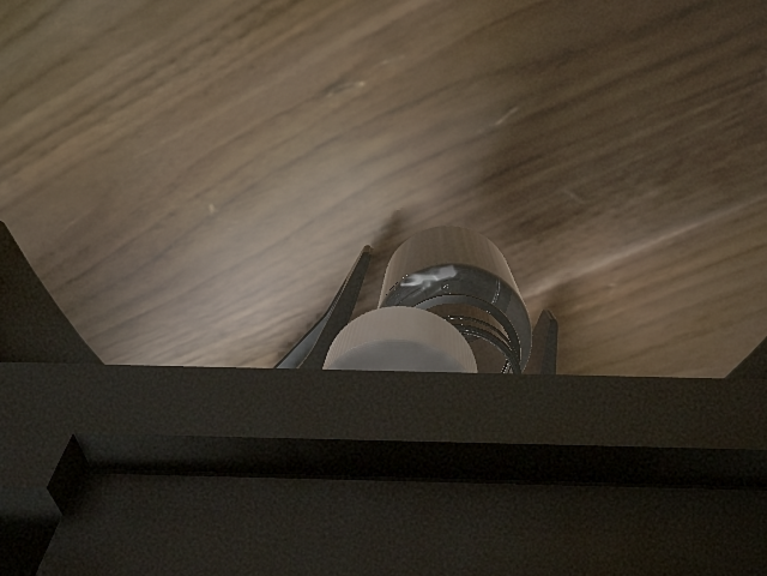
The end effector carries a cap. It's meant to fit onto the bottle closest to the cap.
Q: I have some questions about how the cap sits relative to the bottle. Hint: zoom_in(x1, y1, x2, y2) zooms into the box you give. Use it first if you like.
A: zoom_in(250, 170, 650, 570)
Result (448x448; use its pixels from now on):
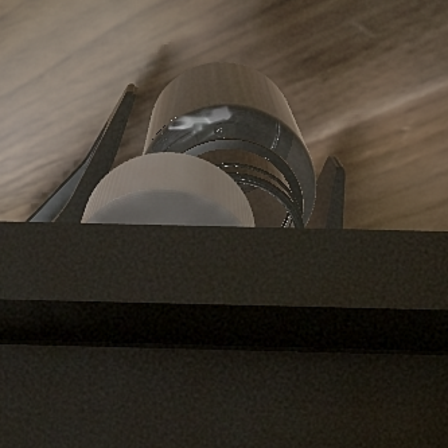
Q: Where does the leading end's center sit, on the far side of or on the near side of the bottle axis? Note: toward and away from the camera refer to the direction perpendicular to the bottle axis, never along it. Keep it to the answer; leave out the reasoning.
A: near side
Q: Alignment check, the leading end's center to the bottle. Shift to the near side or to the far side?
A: far side
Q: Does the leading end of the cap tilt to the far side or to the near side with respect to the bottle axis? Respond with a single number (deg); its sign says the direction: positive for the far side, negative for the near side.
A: -1
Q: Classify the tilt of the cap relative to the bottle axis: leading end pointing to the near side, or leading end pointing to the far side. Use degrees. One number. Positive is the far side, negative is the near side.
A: -1
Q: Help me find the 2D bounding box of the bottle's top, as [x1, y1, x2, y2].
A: [156, 174, 305, 307]
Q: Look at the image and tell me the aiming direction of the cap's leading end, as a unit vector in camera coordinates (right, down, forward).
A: [0.07, -0.34, 0.94]
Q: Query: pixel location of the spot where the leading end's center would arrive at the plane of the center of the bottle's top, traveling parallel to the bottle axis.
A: (168, 224)
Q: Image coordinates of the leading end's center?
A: (168, 231)
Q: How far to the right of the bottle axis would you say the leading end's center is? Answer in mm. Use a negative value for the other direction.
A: -13.7
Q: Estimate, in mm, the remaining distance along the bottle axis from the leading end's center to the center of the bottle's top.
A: 3.2 mm
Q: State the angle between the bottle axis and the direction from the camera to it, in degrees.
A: 28°
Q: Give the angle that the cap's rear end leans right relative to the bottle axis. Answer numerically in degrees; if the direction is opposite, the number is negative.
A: 0
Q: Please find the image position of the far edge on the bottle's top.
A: (229, 308)
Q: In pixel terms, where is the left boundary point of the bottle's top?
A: (155, 242)
